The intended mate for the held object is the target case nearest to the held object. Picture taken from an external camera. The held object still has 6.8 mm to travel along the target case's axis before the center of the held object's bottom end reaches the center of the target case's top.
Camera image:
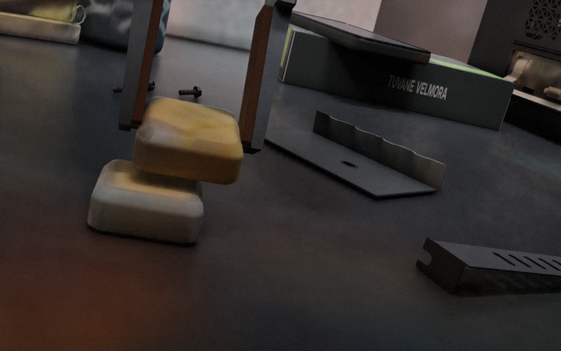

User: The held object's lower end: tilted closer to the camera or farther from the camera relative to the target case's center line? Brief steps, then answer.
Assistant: If it were straight, the held object would be seen about 73° from end-on
It's seen about 64° from end-on
Its back end leans 73 - 64 = 9° closer to the camera, so its lower end points farther from the camera
So: Farther
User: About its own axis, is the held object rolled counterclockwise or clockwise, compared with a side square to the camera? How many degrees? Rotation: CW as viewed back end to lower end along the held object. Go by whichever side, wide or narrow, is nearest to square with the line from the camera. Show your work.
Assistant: Across its lower end, its midline runs from (134, 146) to (235, 163)
Square to the camera, that would run from (134, 144) to (235, 165)
So it's rolled about 5° counterclockwise
So: Counterclockwise, 5°
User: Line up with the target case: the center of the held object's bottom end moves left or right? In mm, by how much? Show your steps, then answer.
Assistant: Lower end at (185, 155), target case at (153, 178)
Gap along the axis ≈ 6.8 mm
Pushed straight on, it lands at (181, 174)
Its miss has a component of 27.3 px right
Scale that way ≈ 3.12 px/mm
Offset = 27.3 / 3.12 = 8.8 mm
So: Left, 8.8 mm
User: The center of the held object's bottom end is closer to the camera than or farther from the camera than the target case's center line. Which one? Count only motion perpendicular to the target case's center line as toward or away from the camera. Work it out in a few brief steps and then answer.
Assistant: Lower end at (185, 155), target case at (153, 178)
Gap along the axis ≈ 6.8 mm
Pushed straight on, it lands at (181, 174)
Its miss has a component of 9.5 px farther from the camera
Scale that way ≈ 0.99 px/mm
Offset = 9.5 / 0.99 = 9.6 mm
So: Farther
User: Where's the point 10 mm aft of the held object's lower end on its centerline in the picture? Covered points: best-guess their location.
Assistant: (191, 128)
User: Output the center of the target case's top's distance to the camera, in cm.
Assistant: 20.5 cm
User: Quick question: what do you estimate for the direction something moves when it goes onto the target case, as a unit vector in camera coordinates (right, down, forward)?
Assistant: [-0.23, 0.93, 0.28]
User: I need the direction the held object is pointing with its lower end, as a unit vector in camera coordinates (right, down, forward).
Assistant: [-0.25, 0.87, 0.43]
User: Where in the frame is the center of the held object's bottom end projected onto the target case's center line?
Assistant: (156, 158)
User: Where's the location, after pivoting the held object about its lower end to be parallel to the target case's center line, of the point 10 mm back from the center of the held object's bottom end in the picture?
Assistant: (191, 126)
